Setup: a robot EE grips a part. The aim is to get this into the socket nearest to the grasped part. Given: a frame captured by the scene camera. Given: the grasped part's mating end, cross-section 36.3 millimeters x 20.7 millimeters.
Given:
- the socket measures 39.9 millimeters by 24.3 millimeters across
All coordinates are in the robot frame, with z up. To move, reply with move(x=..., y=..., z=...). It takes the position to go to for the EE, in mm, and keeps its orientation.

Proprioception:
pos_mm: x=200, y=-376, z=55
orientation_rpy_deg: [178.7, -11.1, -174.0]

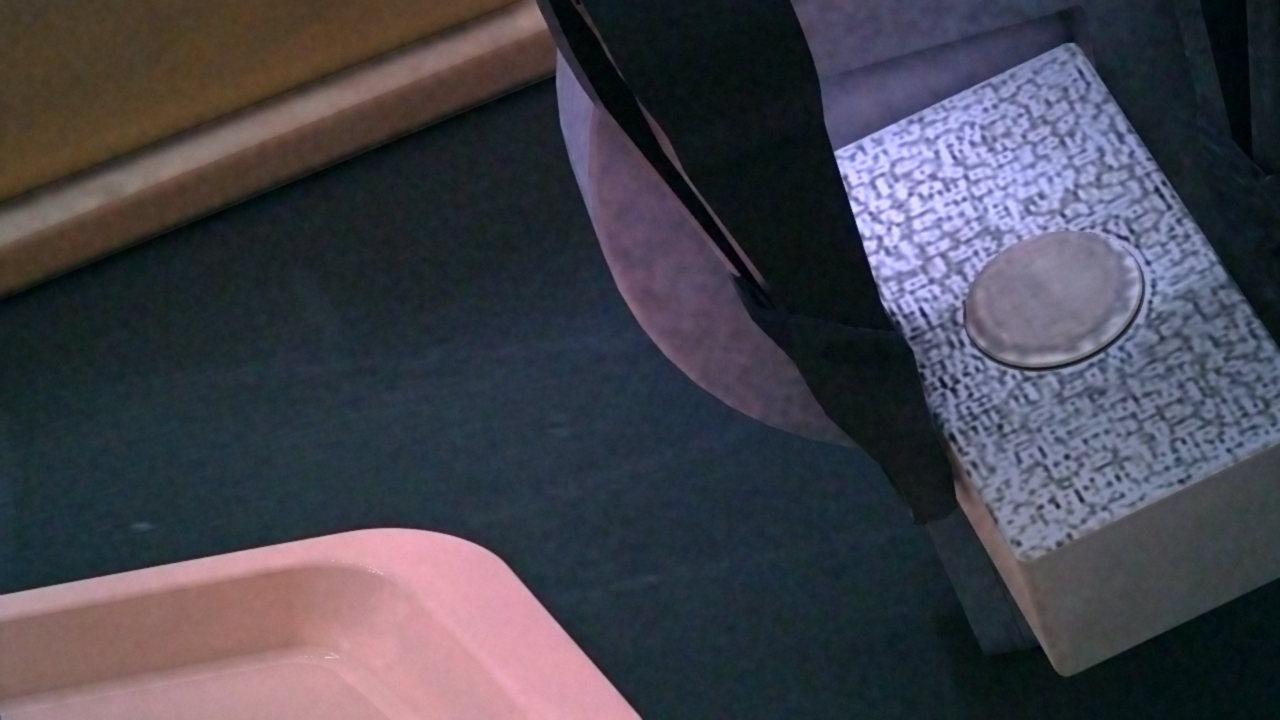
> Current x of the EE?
200
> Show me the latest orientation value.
[178.7, -11.1, -174.0]
